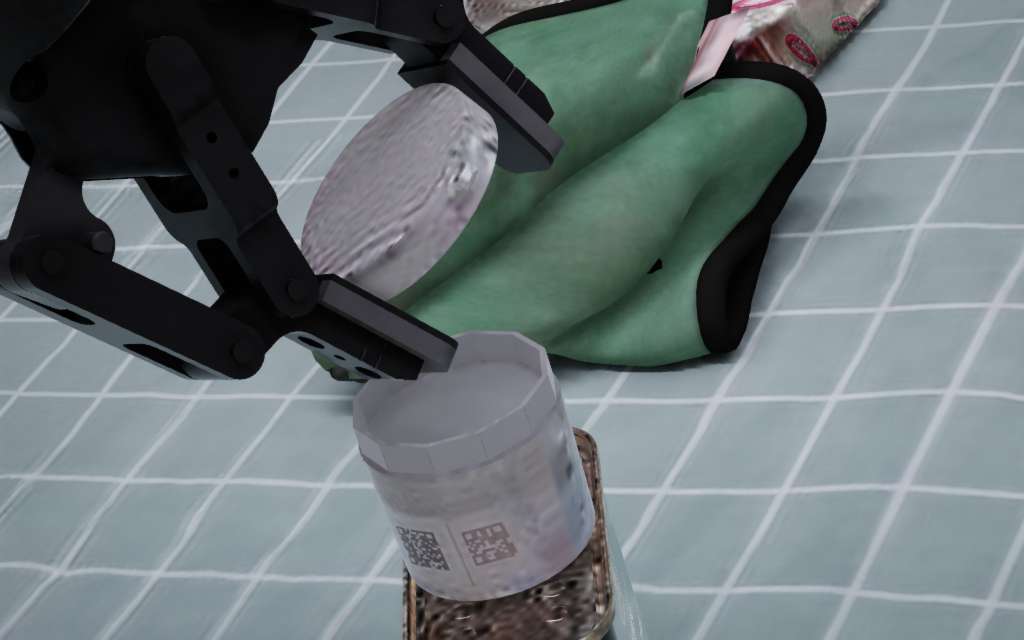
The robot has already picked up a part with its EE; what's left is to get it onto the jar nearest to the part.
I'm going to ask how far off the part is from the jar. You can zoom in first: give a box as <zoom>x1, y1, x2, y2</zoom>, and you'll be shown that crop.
<zoom>230, 40, 760, 570</zoom>
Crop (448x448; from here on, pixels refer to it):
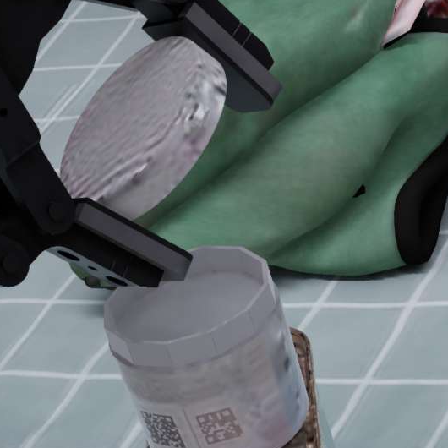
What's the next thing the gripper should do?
Swing the part's upper end 30.6° right and 4.0° away from the camera, pivoting on its leading end. Shift the part 5.8 mm left and 4.5 mm towards the camera. Then slide it straight on.
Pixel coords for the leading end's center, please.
(155, 140)
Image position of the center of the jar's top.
(185, 293)
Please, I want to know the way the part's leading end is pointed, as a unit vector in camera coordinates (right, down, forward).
[0.70, 0.52, 0.48]
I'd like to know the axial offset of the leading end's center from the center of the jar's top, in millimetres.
45.4 mm
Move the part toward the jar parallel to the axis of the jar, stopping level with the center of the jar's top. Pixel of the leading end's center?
(202, 279)
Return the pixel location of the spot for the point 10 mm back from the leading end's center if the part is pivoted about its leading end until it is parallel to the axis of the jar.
(145, 109)
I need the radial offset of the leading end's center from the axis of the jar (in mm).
7.4 mm
